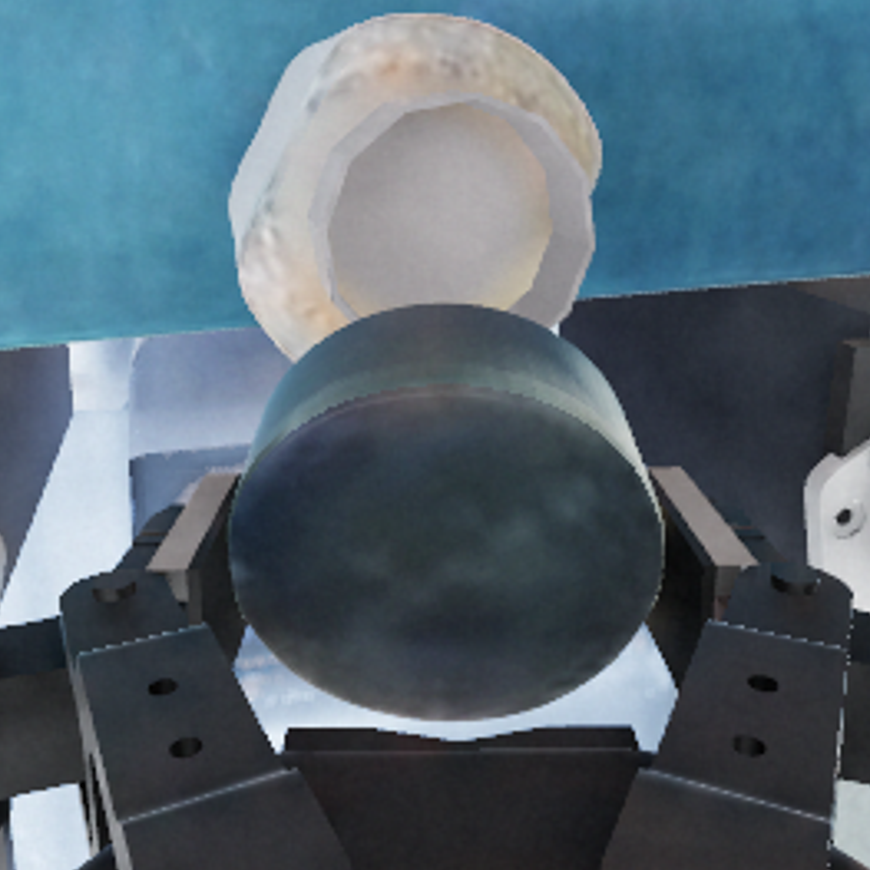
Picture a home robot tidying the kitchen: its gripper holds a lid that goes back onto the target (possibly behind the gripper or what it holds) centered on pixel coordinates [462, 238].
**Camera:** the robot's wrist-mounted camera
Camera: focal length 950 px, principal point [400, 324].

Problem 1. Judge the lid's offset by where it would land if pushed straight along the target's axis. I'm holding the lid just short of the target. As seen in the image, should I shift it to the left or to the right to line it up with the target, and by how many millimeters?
To the right, 12.7 mm

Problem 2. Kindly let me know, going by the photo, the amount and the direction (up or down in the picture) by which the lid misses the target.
Down, 32.1 mm

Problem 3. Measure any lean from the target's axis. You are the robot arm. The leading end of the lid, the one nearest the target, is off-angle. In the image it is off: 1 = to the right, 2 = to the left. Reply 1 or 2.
1

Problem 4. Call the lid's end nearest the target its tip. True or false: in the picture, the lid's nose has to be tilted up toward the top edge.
False
